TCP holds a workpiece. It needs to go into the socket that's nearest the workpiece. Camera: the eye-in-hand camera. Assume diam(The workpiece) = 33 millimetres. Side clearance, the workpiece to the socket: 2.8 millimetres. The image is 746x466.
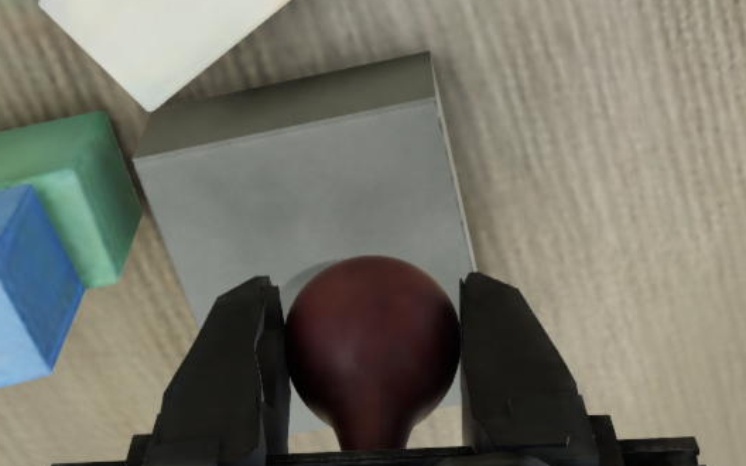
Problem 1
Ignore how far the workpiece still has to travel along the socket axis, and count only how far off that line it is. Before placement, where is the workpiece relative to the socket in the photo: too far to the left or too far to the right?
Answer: It's too far to the right.

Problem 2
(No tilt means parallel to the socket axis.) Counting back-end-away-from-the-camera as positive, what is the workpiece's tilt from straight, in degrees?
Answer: 6.6 degrees

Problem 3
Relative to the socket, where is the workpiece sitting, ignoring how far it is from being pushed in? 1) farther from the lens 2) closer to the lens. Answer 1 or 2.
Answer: 2
